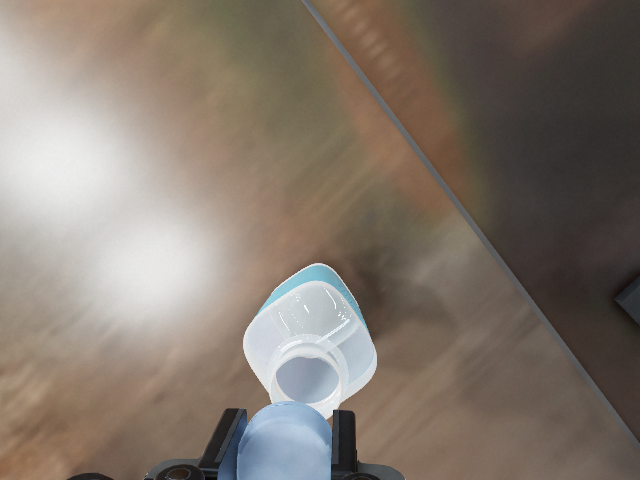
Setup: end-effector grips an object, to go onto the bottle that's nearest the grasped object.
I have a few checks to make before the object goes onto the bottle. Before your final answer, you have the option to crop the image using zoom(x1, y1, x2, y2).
zoom(170, 280, 370, 480)
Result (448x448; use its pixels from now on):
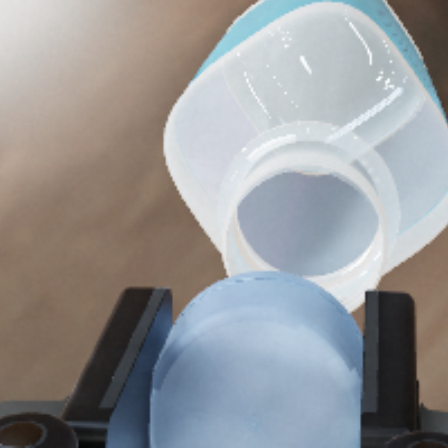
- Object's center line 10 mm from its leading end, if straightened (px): (260, 409)
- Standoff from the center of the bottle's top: 15 mm
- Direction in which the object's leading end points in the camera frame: [0.03, 0.02, 1.00]
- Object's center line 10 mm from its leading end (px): (259, 403)
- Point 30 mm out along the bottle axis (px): (295, 327)
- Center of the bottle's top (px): (304, 246)
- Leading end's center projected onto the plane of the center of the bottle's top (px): (273, 330)
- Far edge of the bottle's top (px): (293, 327)
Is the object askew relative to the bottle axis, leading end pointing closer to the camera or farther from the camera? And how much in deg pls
4.0° farther
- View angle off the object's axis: 22.5°
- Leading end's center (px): (266, 374)
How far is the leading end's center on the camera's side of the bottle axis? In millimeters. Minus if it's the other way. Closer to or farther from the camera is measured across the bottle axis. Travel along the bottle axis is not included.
-14
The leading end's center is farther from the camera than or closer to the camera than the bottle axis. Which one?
Farther
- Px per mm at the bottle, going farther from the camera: 6.1
